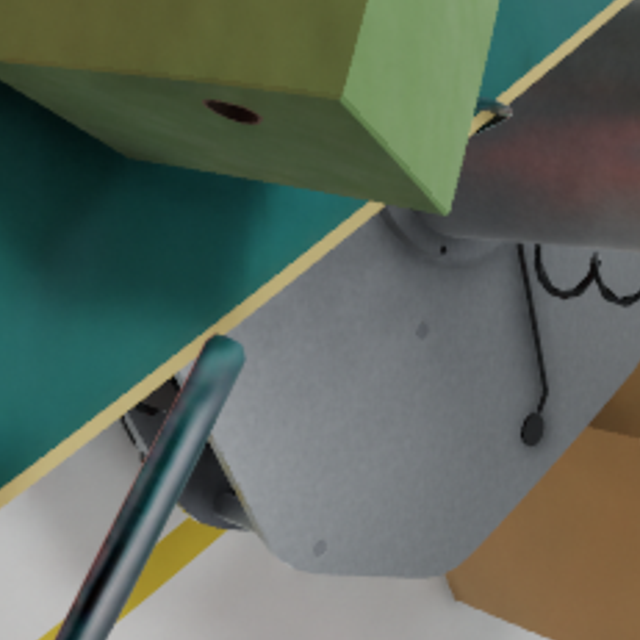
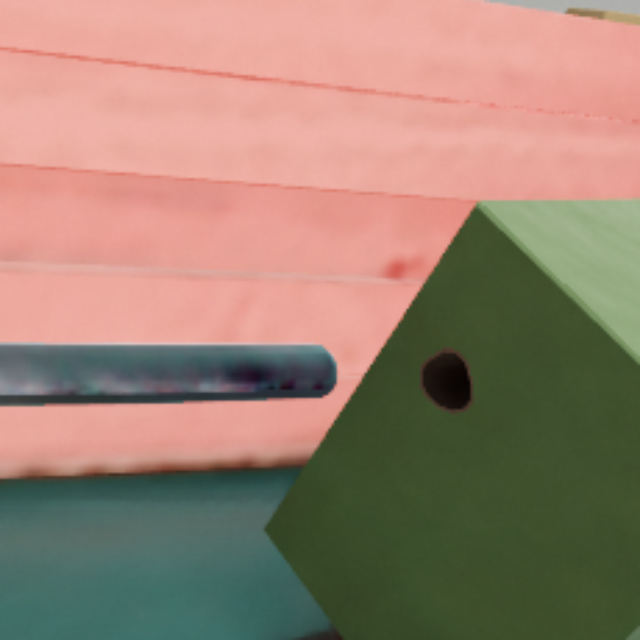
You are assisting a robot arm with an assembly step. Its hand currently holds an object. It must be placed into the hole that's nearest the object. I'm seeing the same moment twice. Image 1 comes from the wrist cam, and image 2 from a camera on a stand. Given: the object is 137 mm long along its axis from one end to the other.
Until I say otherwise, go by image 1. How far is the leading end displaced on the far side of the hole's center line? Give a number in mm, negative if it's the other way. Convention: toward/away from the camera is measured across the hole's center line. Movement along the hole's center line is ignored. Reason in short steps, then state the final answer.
Image 1: leading end at [230, 341], hole at [231, 112]
Image 2: leading end at [327, 371], hole at [446, 383]
Let g be the gap along the axis, d the offset away from image 1's camera, and s the offset to the right in image 1
s ≈ 8.1 mm
In image 1 it looks 26.4 mm out along the axis: 0.97 g + 0.26 d - 0.01 s = 26.4
In image 2 it looks -3.3 mm across the axis (down is positive): 0.99 d - 0.13 s = -3.3
Solving: g = 27.9 mm, d = -2.3 mm
=> -2.3

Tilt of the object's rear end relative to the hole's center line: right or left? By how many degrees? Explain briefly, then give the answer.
Leading end at [230, 341]
30 mm back along its center line: [121, 564]
If it were straight, that would be at [156, 574]
The difference has a component of 36.9 px left
At about 8.29 px/mm, that's 36.9 / 8.29 = 4.5 mm
Its rear end leans asin(4.5 / 30) = 9° that way, so its leading end points right
=> Left, 9°

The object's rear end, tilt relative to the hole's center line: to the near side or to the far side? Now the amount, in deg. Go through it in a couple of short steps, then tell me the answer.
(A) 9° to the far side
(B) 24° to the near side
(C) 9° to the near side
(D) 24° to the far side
If it were straight, the object would be seen about 87° from end-on
It's seen about 78° from end-on
Its rear end leans 87 - 78 = 9° to the near side, so its leading end points to the far side
=> C
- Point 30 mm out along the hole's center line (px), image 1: [163, 337]
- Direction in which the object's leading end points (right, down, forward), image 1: [0.45, -0.88, 0.17]
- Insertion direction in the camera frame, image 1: [0.30, -0.95, 0.04]
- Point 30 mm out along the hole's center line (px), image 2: [267, 415]
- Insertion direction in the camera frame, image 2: [0.73, -0.08, 0.68]
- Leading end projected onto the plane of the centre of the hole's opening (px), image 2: [493, 346]
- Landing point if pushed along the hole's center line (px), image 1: [294, 126]
